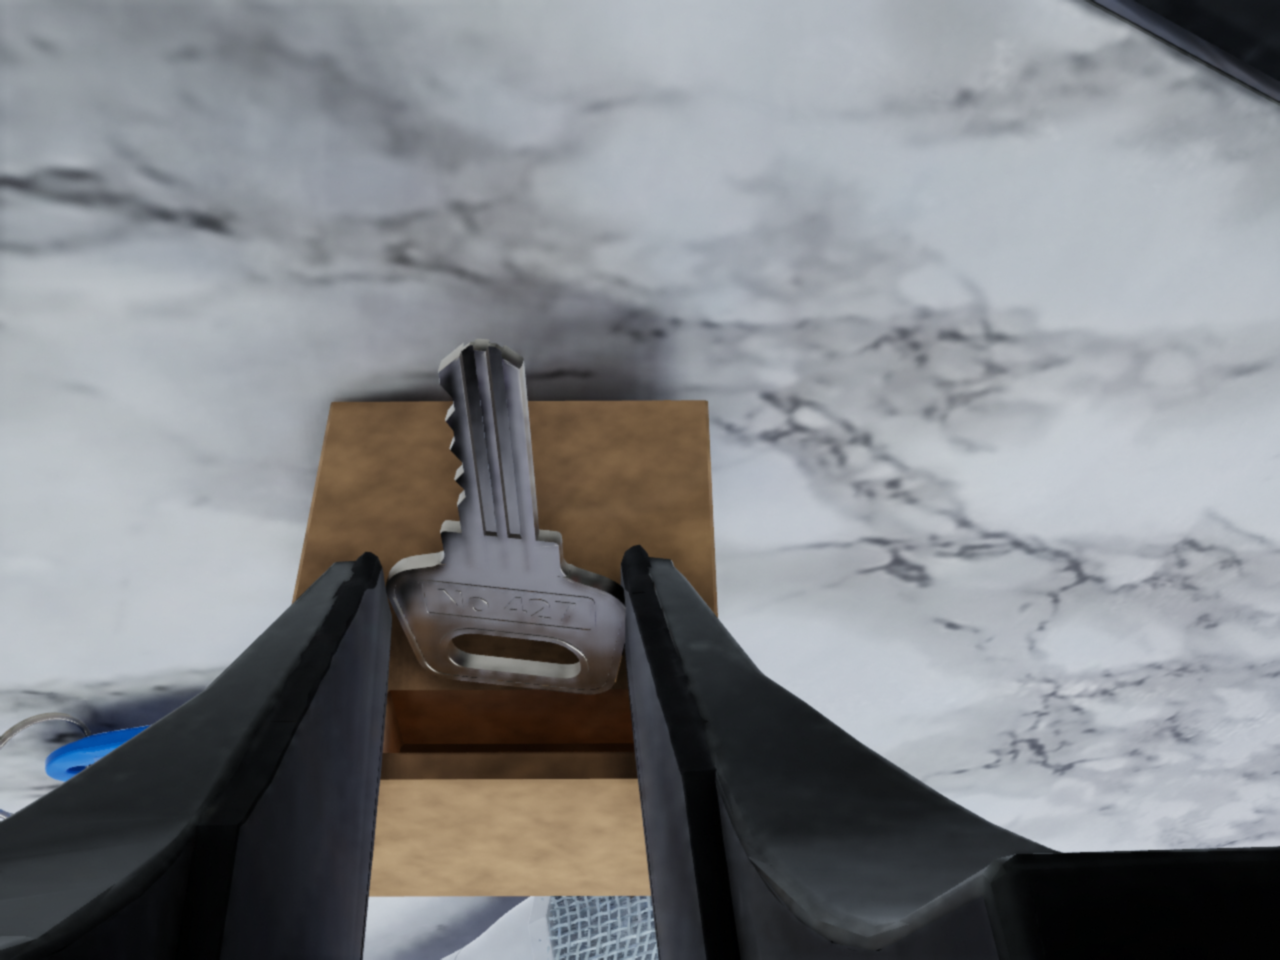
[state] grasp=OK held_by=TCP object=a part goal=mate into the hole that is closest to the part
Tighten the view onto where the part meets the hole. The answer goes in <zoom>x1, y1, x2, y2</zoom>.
<zoom>170, 240, 820, 890</zoom>
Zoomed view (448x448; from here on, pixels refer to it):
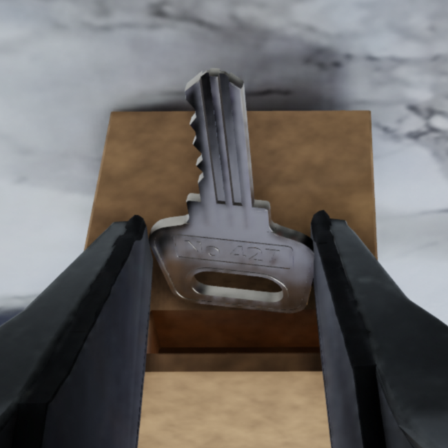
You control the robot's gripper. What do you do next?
Turn the part 8 degrees counterclockwise, as seen from its tail end. Shift the part 4.0 mm towards the camera. Then push it straight in.
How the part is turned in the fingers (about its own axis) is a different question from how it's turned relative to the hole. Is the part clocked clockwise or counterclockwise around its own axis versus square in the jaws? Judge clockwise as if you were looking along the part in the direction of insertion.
clockwise
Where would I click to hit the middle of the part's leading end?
[240, 303]
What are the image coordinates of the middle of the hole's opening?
[241, 331]
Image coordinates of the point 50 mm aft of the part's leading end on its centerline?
[212, 80]
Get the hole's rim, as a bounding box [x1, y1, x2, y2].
[142, 309, 337, 353]
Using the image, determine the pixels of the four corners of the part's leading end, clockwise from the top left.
[179, 291], [304, 305], [302, 316], [176, 301]
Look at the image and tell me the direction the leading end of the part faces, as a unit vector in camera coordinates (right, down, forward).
[0.00, 0.67, 0.75]
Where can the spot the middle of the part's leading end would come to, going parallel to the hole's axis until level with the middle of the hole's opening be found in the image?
[241, 310]
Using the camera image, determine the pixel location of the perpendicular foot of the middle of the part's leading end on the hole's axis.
[240, 325]
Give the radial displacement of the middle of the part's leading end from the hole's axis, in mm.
4.0 mm
